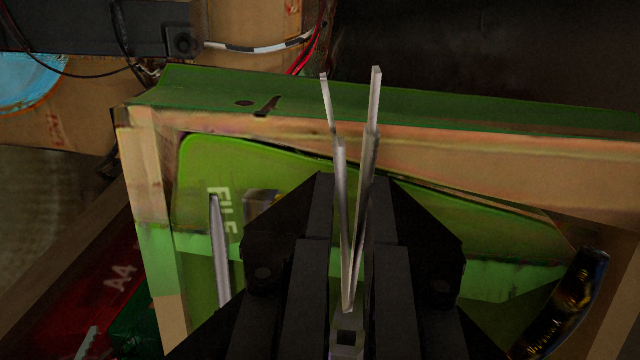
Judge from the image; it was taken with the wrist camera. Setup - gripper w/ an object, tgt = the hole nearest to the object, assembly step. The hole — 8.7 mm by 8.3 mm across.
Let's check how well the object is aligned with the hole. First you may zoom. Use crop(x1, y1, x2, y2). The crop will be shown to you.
crop(240, 190, 410, 360)
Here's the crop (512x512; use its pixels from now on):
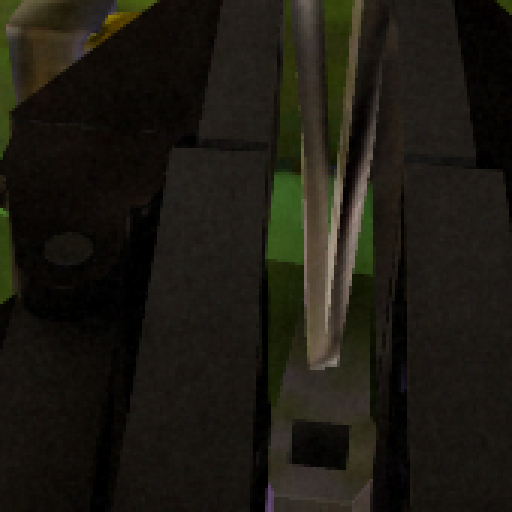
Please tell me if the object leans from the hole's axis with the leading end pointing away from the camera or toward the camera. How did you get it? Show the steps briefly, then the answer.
If it were straight, the object would be seen about 46° from end-on
It's seen about 38° from end-on
Its rear end leans 46 - 38 = 8° toward the camera, so its leading end points away from the camera
Answer: away
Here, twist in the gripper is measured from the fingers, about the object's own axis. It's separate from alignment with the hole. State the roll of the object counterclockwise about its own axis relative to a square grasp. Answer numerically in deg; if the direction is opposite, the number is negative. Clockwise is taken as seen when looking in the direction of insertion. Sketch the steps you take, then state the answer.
Across its leading end, its midline runs from (307,352) to (335,351)
Square in the fingers, that would run from (307,350) to (335,352)
So it's rolled about 6° counterclockwise
Answer: 6
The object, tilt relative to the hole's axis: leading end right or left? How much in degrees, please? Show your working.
Leading end at (321,351)
50 mm back along its center line: (336,66)
If it were straight, that would be at (332,33)
The difference has a component of 4.5 px right
At about 8.65 px/mm, that's 4.5 / 8.65 = 0.5 mm
Its rear end leans asin(0.5 / 50) = 1° that way, so its leading end points left
Answer: left, 1 degree
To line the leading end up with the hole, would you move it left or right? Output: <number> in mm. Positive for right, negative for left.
0.1
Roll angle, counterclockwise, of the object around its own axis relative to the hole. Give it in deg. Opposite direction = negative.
10
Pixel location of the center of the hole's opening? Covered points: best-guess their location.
(319,444)
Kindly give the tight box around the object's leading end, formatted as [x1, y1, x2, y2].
[305, 333, 337, 370]
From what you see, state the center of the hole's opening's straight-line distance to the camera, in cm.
19.4 cm
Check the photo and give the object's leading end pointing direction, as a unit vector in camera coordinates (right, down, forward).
[0.00, 0.82, 0.57]
